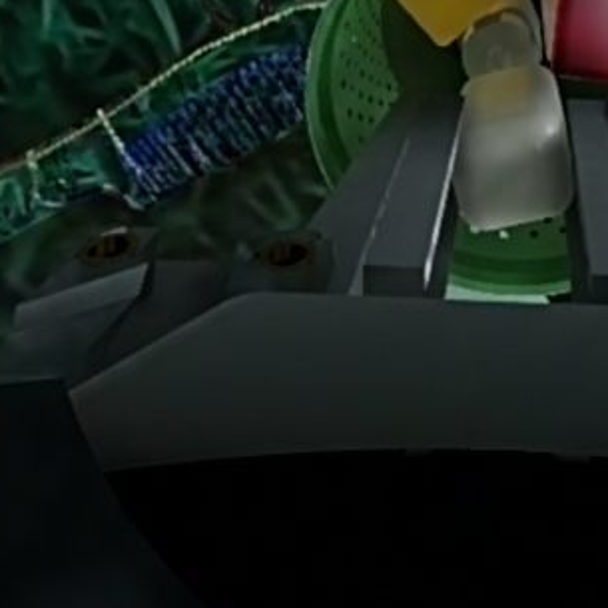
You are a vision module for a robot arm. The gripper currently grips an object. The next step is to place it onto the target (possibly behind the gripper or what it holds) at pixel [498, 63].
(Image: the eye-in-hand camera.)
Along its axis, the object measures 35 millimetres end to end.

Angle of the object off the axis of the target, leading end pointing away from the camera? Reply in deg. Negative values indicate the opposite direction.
2.7
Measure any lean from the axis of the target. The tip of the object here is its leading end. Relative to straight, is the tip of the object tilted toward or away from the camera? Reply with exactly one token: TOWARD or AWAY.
AWAY
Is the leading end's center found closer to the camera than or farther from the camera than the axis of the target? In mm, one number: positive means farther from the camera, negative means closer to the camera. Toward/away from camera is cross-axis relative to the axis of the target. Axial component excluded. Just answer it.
0
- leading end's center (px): (513, 112)
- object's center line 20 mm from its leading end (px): (512, 148)
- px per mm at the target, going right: 3.7
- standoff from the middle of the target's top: 32 mm
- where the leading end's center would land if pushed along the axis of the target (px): (515, 63)
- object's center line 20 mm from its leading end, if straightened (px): (512, 153)
